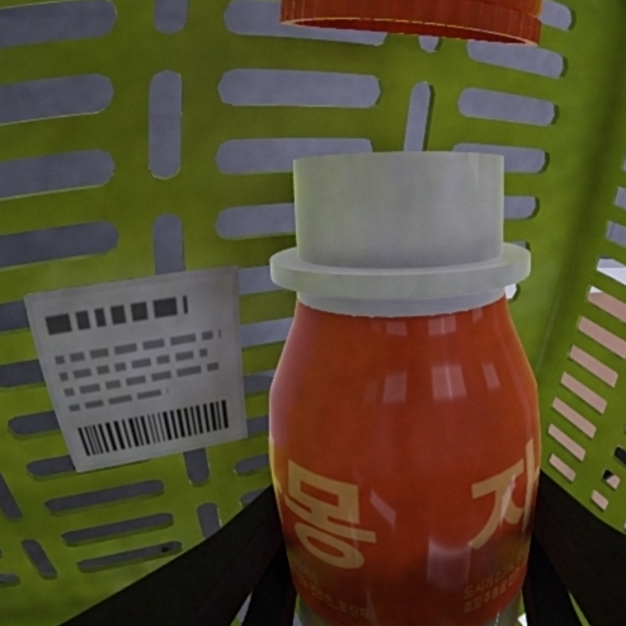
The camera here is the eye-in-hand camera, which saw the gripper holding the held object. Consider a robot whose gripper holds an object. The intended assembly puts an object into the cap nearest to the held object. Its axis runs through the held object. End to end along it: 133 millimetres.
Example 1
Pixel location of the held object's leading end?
[398, 157]
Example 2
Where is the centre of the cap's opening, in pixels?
[409, 29]
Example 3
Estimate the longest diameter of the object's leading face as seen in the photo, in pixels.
210 px
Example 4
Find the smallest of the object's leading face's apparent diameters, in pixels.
9 px
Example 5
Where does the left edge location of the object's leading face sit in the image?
[295, 161]
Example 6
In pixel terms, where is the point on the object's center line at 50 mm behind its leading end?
[404, 435]
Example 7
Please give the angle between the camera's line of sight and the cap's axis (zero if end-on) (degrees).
87°
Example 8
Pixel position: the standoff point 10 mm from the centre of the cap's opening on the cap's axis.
[404, 91]
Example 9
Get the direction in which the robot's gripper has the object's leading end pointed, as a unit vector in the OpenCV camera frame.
[-0.01, -0.96, -0.27]
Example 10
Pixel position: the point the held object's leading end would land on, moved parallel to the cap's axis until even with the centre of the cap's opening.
[409, 29]
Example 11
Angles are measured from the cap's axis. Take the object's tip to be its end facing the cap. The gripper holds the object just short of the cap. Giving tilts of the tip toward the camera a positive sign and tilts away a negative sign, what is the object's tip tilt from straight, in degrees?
-14°
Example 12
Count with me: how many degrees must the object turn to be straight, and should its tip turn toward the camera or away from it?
14 degrees, toward the camera.
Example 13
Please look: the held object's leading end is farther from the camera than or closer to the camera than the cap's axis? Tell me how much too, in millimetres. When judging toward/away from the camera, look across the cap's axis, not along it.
Hard to tell from this view: probably between 9 mm closer and 8 mm farther. A closer look or another angle would help.
